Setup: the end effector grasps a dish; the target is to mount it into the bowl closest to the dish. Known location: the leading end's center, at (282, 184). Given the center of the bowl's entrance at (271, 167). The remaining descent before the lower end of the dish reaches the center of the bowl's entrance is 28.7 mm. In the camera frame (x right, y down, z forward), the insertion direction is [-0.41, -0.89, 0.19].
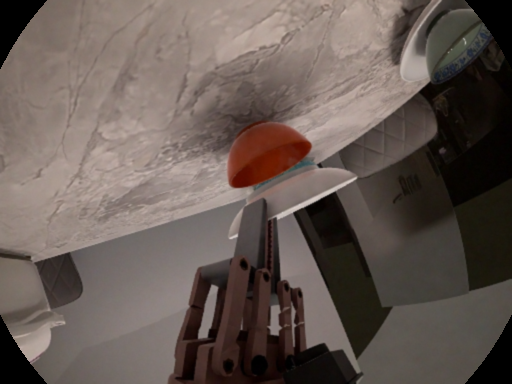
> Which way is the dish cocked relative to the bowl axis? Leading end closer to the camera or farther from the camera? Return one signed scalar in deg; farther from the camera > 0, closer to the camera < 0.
0
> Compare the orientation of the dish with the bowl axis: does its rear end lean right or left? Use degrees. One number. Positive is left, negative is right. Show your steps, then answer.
Leading end at (282, 184)
30 mm back along its center line: (293, 208)
If it were straight, that would be at (293, 208)
The difference has a component of 0.2 px left
At about 0.91 px/mm, that's 0.2 / 0.91 = 0.2 mm
Its rear end leans asin(0.2 / 30) = 0° that way
=> 0
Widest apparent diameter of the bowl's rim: 87 px
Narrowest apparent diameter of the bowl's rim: 24 px
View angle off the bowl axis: 75 degrees
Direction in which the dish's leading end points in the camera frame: [-0.41, -0.89, 0.19]
